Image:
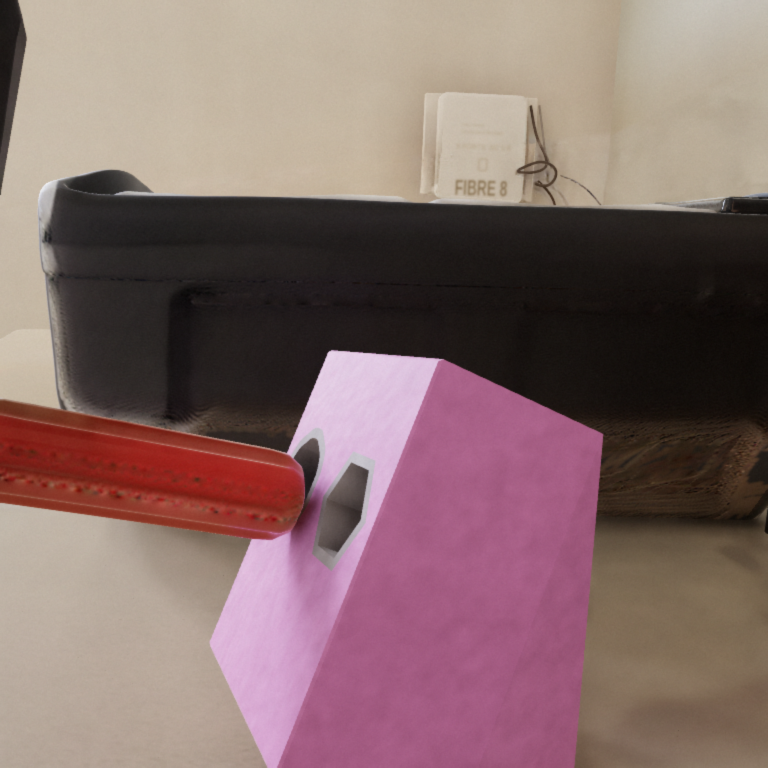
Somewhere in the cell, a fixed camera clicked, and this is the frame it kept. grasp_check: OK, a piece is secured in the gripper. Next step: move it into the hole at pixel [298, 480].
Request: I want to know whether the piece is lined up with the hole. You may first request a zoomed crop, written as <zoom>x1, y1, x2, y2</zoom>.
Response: <zoom>40, 280, 460, 700</zoom>
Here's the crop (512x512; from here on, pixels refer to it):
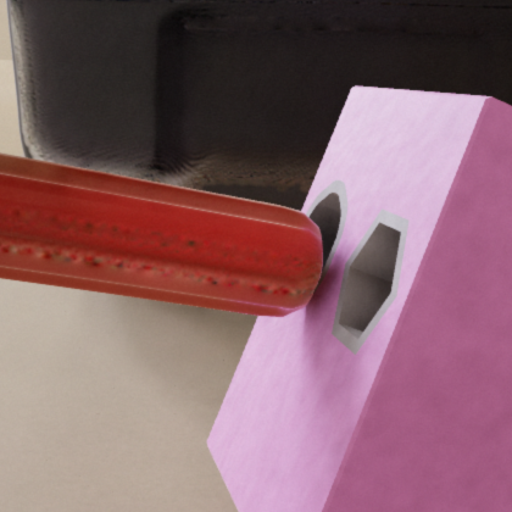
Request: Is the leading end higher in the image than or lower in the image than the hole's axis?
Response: lower
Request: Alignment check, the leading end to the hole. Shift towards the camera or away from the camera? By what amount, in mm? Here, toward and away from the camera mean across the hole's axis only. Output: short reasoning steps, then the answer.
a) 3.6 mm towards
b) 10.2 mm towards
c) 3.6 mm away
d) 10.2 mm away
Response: Leading end at [317, 268], hole at [314, 243]
Gap along the axis ≈ 1.4 mm
Pushed straight in, it lands at [324, 271]
Its miss has a component of 19.3 px towards the camera
Scale that way ≈ 1.89 px/mm
Offset = 19.3 / 1.89 = 10.2 mm
Final answer: d
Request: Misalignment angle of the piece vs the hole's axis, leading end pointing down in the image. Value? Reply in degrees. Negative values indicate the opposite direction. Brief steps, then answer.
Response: Leading end at [317, 268]
30 mm back along its center line: [133, 238]
If it were straight, that would be at [143, 204]
The difference has a component of 35.1 px down in the image
At about 6.64 px/mm, that's 35.1 / 6.64 = 5.3 mm
Its back end leans asin(5.3 / 30) = 10° that way, so its leading end points up in the image
Final answer: -10
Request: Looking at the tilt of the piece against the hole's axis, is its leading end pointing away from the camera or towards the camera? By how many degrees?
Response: 0°
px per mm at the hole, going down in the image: 5.8
